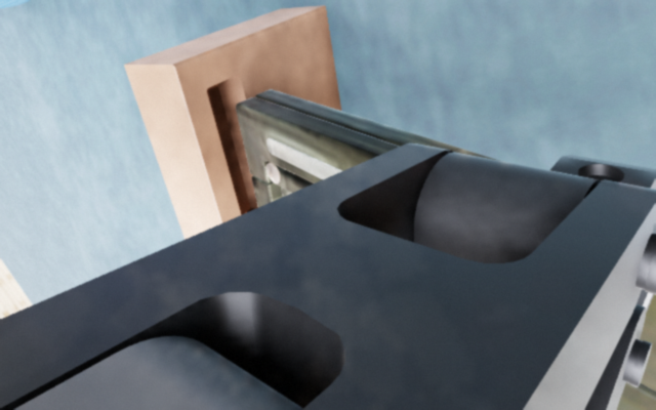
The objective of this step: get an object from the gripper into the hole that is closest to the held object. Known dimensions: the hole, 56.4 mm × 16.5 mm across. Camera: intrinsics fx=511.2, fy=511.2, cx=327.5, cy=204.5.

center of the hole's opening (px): [243, 157]
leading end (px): [267, 167]
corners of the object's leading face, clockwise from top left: [232, 102], [271, 87], [295, 220], [264, 237]
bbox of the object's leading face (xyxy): [232, 87, 295, 237]
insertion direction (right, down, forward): [-0.83, -0.15, 0.54]
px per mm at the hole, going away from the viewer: 1.9
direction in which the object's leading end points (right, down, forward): [-0.64, -0.33, 0.69]
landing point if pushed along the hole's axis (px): [256, 165]
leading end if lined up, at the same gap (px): [254, 159]
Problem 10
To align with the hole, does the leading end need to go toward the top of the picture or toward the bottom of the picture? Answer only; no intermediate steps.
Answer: up
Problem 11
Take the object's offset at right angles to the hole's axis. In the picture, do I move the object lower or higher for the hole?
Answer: Move it higher in the picture.
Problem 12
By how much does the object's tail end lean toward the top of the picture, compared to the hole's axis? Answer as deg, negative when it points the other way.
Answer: -11
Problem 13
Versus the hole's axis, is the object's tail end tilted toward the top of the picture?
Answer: no
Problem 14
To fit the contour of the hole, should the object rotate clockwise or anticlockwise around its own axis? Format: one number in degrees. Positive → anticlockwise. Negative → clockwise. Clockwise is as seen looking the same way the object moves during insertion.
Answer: -1
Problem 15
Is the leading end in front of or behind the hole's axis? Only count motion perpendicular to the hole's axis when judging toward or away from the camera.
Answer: behind
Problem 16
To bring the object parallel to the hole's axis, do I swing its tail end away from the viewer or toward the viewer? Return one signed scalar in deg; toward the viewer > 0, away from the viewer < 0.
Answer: -13
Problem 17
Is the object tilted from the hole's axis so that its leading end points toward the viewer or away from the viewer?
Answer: away
